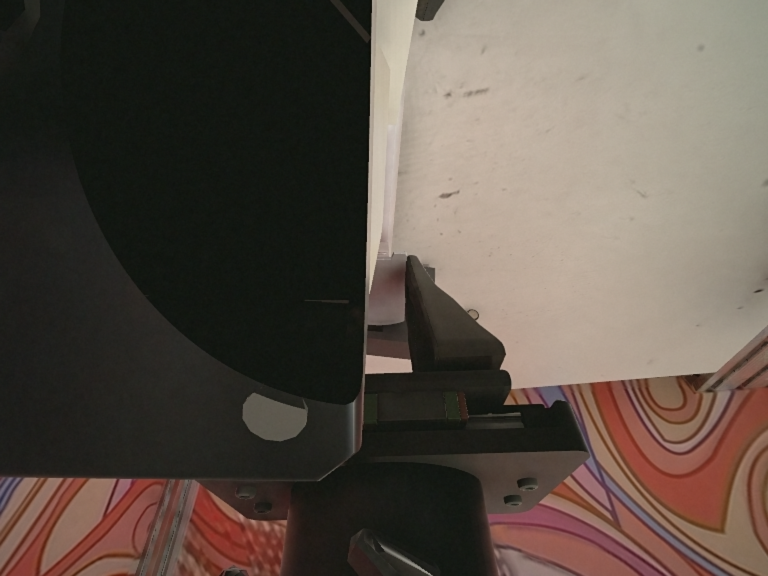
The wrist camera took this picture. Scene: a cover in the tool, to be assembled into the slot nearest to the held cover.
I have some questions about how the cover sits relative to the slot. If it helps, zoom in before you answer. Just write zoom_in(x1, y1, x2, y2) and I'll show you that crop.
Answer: zoom_in(320, 210, 490, 380)
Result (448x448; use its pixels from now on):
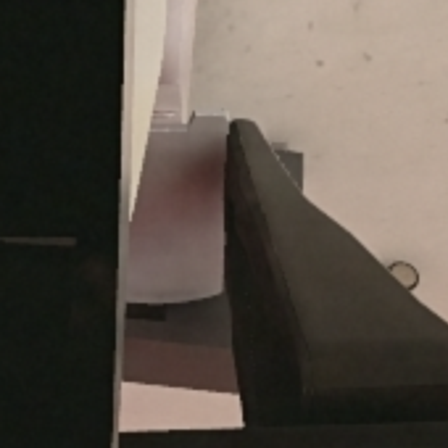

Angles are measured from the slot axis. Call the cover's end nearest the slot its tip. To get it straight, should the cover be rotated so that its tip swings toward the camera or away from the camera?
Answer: Away from the camera

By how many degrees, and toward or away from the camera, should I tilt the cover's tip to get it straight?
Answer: 2 degrees, away from the camera.

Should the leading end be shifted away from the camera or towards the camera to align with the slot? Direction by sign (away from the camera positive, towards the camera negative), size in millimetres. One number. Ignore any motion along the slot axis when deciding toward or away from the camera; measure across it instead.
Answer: -2

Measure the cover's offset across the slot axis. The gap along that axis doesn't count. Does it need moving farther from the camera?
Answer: No.

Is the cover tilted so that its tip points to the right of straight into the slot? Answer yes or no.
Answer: yes

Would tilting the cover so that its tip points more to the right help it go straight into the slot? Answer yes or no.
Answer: no

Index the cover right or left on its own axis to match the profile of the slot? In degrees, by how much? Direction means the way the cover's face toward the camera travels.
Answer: left, 8°

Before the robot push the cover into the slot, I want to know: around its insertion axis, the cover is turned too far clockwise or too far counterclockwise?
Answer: Too far counterclockwise
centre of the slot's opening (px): (105, 304)
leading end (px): (165, 298)
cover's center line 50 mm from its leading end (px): (158, 156)
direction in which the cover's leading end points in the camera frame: [0.02, 0.60, 0.80]
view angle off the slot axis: 29°
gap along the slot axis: 1 mm
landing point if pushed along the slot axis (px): (165, 301)
